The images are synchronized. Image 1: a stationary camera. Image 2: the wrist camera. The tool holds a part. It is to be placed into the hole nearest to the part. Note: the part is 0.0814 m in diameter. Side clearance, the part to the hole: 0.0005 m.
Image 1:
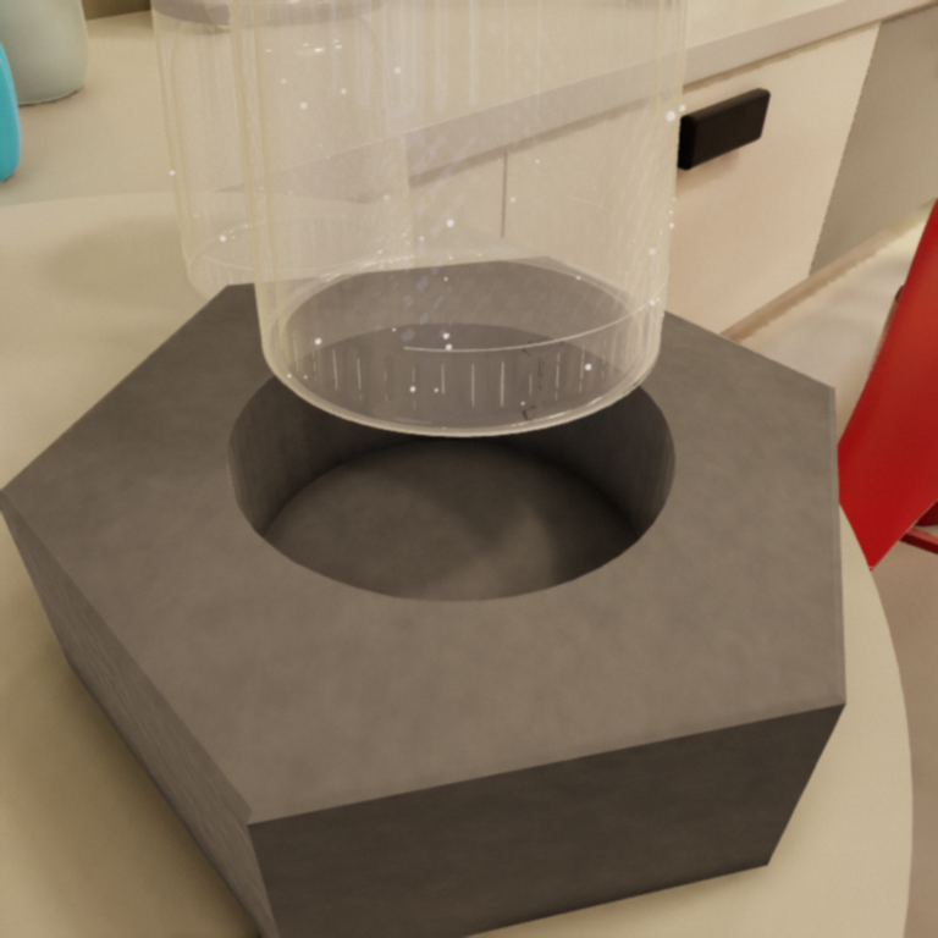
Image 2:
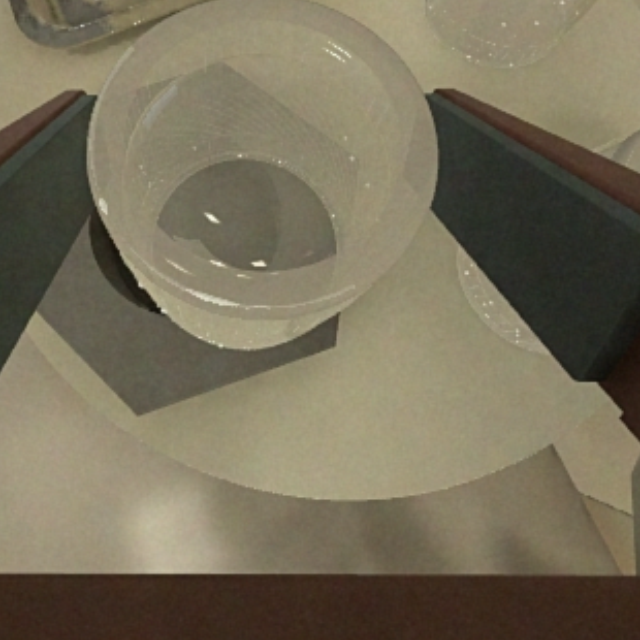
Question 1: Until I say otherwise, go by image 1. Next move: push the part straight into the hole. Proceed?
Not yet. Tilt the part's rear end 3 deg closer to the camera, pivoting on its lower end. Shift the part 0.0018 m left and 0.0285 m closer to the camera. Then slide it straight in.
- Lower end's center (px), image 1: [462, 330]
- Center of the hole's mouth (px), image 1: [452, 434]
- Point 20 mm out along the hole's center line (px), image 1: [452, 341]
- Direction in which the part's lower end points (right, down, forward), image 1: [0.00, 0.81, 0.59]
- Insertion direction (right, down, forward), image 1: [-0.01, 0.77, 0.64]
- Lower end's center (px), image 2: [244, 244]
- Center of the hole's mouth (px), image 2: [184, 218]
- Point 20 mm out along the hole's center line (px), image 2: [176, 202]
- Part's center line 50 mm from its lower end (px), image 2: [250, 205]
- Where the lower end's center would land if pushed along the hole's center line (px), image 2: [244, 247]
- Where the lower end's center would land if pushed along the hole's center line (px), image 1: [462, 352]
